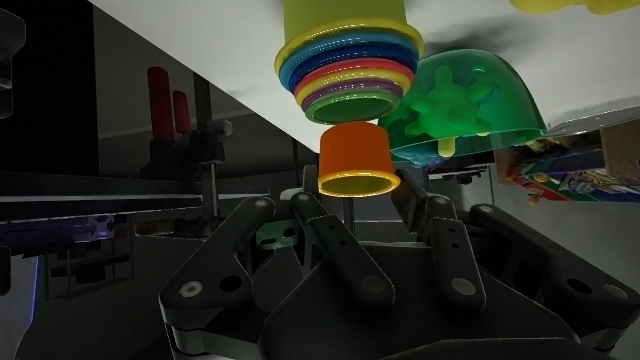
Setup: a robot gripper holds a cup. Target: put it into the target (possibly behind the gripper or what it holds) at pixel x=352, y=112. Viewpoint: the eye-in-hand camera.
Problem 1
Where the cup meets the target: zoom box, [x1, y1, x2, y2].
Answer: [280, 60, 410, 190]
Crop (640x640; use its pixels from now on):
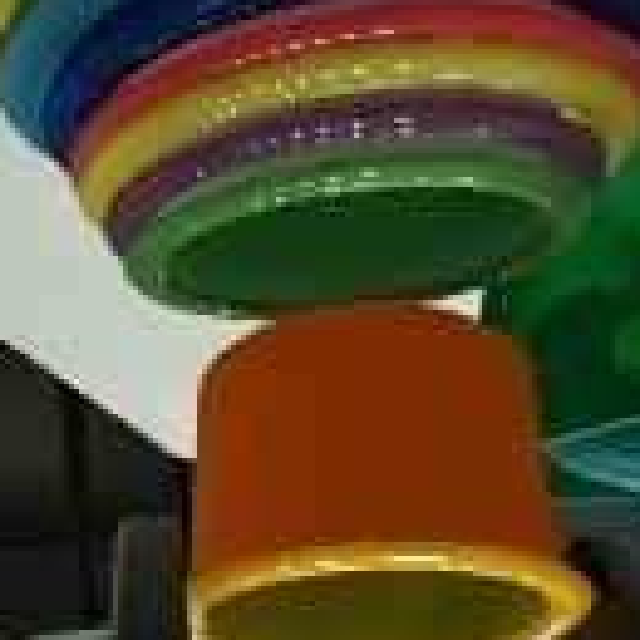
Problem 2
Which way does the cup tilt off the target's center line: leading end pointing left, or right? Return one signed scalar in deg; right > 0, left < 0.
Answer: 2.7
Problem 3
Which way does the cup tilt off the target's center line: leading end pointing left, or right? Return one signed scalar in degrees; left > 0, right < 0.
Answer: -2.7
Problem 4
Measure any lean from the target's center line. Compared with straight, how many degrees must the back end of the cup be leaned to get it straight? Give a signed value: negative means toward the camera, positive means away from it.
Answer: +13.9°
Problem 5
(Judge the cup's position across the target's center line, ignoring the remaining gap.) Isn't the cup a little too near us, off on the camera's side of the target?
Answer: No
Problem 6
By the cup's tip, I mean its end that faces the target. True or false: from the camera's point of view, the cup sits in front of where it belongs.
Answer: False
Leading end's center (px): (360, 372)
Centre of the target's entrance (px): (354, 260)
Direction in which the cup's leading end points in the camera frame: [-0.01, -0.95, 0.30]
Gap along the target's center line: 10.8 mm
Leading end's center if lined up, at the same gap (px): (363, 349)
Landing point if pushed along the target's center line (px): (352, 289)
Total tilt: 14.1 deg
